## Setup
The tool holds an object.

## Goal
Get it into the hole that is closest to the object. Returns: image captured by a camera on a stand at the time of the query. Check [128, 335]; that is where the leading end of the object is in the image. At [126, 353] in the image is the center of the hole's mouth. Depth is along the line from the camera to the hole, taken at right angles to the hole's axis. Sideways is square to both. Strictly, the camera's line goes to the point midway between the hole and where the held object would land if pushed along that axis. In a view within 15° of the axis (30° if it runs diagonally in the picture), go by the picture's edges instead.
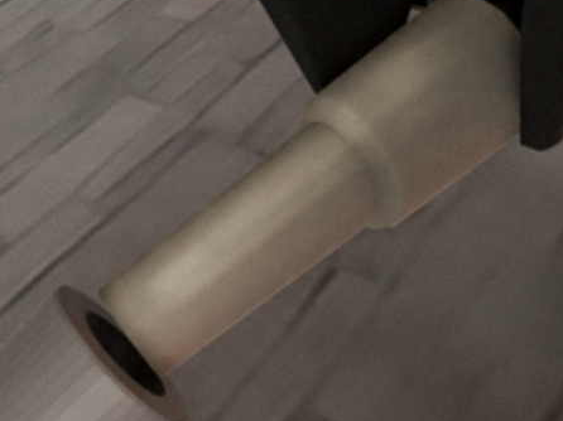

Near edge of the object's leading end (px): [127, 337]
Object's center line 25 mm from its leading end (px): [272, 225]
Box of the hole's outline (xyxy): [85, 311, 165, 397]
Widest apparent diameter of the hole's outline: 114 px
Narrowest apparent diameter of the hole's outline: 25 px
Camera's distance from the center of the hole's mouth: 8.0 cm
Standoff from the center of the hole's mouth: 1.7 mm
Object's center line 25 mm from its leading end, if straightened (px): [264, 204]
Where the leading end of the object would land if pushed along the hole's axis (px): [120, 343]
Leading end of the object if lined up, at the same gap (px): [134, 345]
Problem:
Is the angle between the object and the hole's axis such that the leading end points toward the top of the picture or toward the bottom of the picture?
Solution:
Up
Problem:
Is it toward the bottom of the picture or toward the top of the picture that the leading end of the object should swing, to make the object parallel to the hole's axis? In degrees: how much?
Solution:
Down, 6°
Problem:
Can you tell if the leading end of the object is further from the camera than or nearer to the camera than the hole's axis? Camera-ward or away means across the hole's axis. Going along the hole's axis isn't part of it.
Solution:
Further
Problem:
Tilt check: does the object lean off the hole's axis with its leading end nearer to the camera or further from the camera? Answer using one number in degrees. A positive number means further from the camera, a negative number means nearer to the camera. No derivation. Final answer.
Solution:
-9
